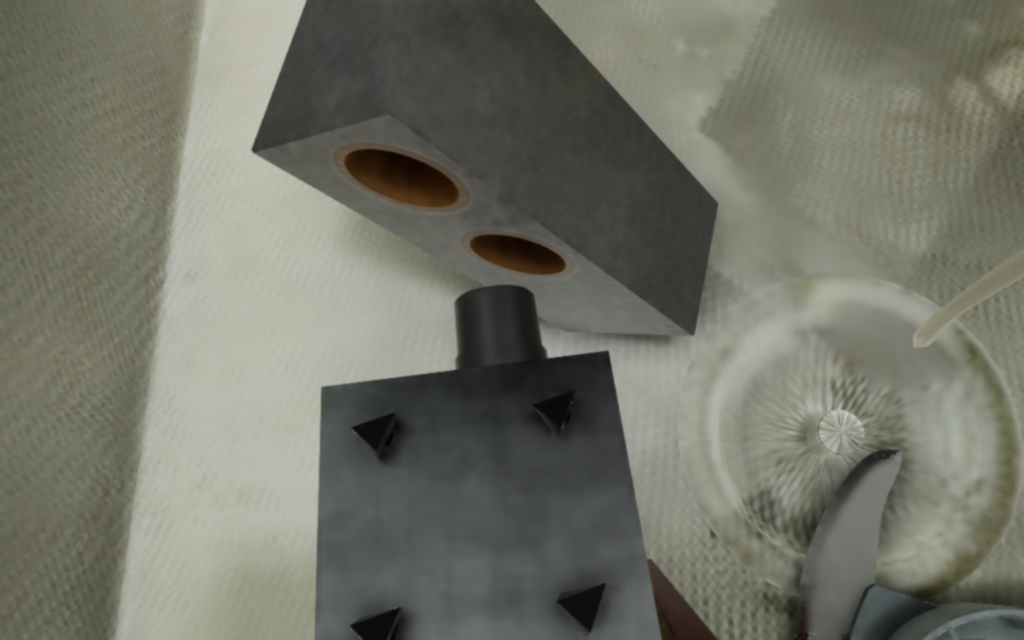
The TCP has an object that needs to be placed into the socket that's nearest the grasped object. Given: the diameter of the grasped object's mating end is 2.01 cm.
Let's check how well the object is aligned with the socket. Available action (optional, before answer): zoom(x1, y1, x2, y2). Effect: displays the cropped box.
zoom(380, 150, 630, 400)
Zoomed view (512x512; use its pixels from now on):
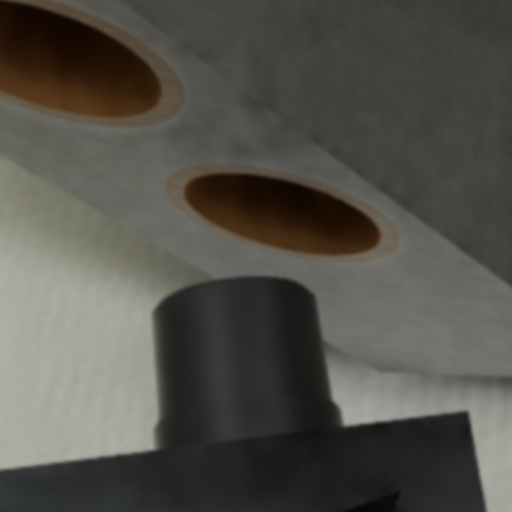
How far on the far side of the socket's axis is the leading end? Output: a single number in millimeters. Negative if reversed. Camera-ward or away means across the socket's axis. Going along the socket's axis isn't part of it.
-4.0
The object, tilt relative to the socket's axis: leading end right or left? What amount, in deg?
left, 20.4 degrees
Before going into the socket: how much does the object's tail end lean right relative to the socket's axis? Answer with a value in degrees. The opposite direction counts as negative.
20.4
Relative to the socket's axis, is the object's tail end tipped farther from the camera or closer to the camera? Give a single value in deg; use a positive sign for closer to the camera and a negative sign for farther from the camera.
2.1
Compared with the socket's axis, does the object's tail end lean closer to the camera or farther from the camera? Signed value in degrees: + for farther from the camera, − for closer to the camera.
-2.1
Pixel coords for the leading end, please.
[232, 300]
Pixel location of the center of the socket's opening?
[281, 216]
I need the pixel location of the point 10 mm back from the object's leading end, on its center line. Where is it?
[243, 393]
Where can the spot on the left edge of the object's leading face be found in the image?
[148, 308]
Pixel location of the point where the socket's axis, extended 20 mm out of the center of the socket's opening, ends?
[237, 390]
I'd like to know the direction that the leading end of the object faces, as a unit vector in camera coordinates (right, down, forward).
[-0.12, -0.96, 0.25]
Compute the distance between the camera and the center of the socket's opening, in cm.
15.6 cm
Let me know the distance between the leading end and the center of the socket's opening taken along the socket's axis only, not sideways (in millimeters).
11.7 mm
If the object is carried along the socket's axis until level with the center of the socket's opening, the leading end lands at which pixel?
[259, 197]
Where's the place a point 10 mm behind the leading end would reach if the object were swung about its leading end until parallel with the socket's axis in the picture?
[208, 391]
